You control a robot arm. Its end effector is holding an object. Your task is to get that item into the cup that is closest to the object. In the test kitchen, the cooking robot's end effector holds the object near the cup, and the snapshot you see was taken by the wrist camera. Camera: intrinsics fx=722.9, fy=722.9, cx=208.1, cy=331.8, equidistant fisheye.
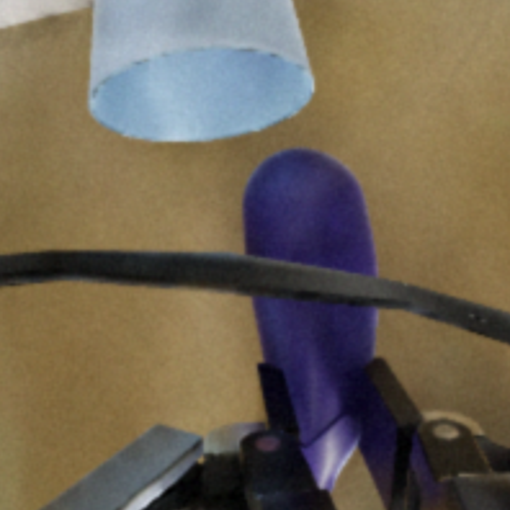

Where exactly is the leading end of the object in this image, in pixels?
(295, 149)
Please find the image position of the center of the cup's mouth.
(202, 100)
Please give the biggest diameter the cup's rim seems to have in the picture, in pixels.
216
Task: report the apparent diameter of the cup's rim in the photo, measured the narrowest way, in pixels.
87
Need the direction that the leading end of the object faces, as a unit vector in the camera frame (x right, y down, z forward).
[-0.10, -0.99, 0.02]
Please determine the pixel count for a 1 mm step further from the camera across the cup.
1.9
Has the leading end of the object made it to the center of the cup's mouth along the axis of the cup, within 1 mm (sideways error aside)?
No
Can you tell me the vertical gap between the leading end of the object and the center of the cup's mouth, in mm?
4.5
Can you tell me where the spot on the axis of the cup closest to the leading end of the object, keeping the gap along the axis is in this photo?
(204, 119)
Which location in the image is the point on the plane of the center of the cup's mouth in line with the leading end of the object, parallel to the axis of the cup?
(292, 132)
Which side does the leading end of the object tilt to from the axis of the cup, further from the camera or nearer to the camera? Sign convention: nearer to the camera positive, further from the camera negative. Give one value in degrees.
5
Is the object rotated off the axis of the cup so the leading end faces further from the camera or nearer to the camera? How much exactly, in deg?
5° nearer
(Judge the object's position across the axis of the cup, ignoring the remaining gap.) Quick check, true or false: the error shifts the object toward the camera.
False
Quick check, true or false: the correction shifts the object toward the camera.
True
